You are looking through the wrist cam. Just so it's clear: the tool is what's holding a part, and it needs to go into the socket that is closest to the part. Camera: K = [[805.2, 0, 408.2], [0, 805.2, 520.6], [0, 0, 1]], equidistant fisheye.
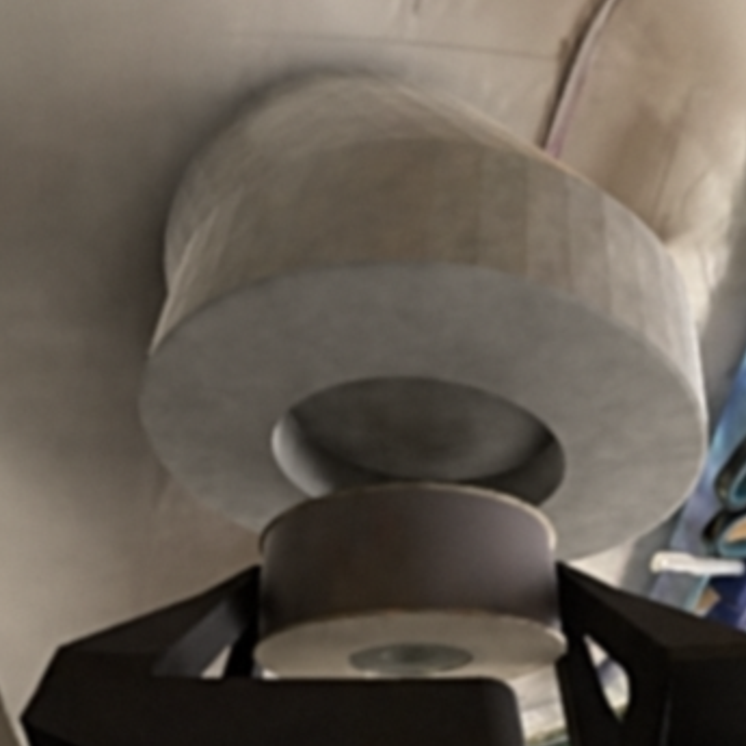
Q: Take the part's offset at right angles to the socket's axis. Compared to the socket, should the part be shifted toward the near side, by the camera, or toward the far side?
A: Toward the near side, 4.1 mm.
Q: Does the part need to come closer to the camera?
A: Yes.
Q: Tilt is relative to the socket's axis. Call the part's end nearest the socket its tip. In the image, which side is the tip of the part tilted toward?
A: Left
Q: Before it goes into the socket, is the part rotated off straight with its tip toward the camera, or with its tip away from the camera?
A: It's rotated with its tip toward the camera.
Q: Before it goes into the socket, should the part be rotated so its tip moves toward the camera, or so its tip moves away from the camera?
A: It should be rotated so its tip moves away from the camera.
